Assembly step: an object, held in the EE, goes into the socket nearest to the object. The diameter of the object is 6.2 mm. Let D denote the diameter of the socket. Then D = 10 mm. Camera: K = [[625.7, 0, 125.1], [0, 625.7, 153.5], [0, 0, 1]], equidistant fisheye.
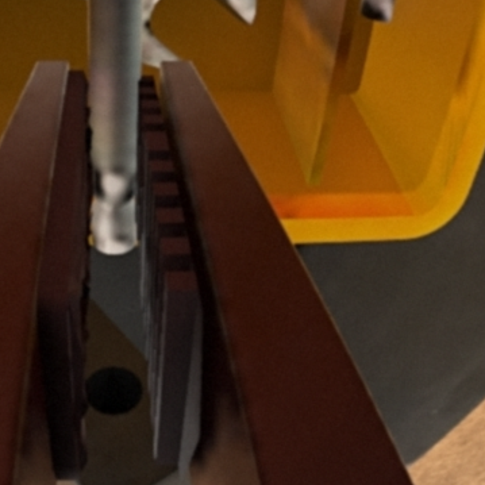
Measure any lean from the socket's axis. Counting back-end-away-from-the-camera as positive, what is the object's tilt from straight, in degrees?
3 degrees

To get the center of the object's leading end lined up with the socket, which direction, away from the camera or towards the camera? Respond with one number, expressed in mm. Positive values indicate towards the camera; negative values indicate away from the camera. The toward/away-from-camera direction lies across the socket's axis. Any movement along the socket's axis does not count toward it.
4.9

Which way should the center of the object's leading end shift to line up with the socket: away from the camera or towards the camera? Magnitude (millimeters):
4.9 mm towards
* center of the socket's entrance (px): (113, 390)
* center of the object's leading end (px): (114, 241)
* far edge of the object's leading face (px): (114, 227)
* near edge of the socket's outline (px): (113, 415)
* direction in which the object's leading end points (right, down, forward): [-0.01, 0.85, 0.52]
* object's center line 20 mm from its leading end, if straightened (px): (115, 120)
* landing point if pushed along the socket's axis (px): (113, 367)
